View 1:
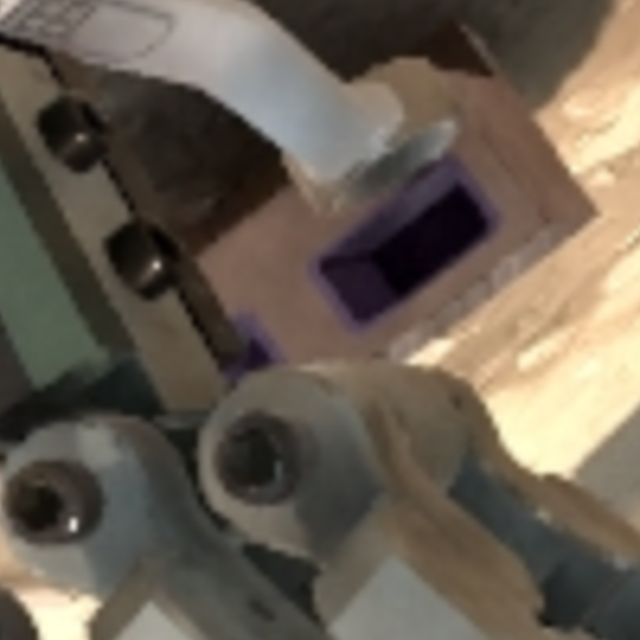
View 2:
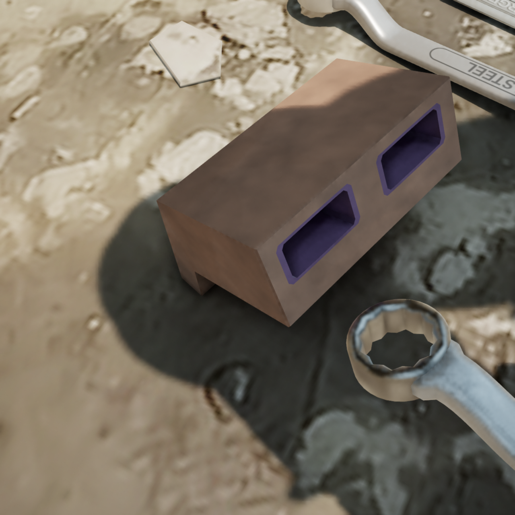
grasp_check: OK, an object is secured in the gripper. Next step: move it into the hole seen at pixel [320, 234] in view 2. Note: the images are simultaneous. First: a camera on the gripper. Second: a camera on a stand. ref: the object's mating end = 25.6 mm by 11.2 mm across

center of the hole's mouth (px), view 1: [403, 246]
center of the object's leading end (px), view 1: [401, 141]
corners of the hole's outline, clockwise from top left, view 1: [314, 262], [445, 161], [494, 227], [361, 329]
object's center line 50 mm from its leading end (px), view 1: [275, 117]
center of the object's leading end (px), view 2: [360, 326]
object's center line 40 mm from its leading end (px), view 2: [496, 403]
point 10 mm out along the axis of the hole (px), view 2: [345, 244]
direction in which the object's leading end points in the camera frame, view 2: [-0.67, -0.37, 0.64]
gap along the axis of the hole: 27 mm
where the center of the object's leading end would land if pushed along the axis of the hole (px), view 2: [292, 290]
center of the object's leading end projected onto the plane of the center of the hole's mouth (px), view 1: [445, 142]
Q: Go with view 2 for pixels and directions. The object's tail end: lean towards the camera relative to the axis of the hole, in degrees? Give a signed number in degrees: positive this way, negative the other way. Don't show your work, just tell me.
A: -4
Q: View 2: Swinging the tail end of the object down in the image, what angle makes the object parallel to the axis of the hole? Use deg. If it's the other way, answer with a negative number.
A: -2
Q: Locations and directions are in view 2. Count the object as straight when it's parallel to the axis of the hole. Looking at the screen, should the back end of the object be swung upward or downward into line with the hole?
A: upward
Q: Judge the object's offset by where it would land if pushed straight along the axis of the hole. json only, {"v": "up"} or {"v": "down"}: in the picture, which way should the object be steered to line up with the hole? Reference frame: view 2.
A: {"v": "up"}
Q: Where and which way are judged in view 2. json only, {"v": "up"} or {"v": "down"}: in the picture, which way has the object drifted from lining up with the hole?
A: {"v": "down"}
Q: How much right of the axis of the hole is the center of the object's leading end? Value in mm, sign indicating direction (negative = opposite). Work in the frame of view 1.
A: 7
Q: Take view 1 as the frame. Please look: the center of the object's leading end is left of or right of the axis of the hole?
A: right
